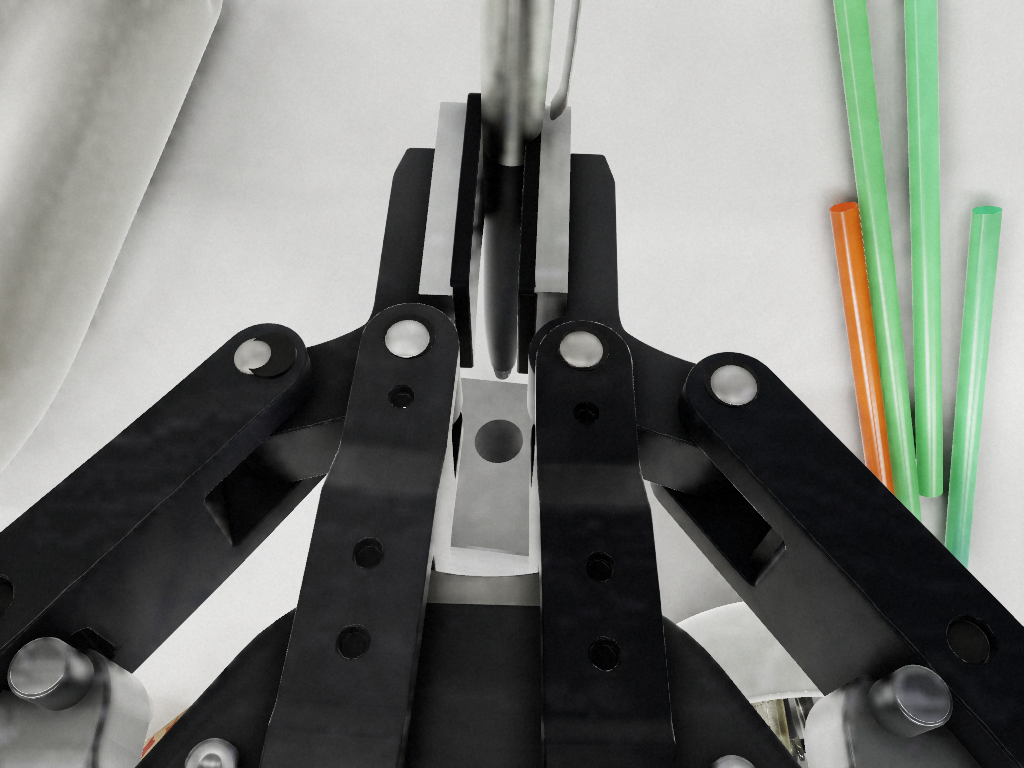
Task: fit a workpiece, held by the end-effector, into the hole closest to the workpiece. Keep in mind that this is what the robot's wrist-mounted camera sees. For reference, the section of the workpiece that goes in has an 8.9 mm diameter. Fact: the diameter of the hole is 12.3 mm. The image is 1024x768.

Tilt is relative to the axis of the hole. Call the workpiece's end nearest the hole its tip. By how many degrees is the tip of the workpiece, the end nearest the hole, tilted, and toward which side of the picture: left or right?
5° to the left
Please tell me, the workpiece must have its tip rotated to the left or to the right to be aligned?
To the right.
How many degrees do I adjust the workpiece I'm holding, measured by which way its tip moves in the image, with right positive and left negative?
5°
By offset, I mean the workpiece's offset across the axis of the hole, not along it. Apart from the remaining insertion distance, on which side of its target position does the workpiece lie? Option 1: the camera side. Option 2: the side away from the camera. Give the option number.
2
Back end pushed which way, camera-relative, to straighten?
Away from the camera.
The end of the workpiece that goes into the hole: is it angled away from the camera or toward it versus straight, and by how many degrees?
Away from the camera, 5°
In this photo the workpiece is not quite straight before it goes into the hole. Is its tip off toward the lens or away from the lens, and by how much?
Away from the lens, 5°
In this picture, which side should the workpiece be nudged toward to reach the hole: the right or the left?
It should be nudged toward the left.
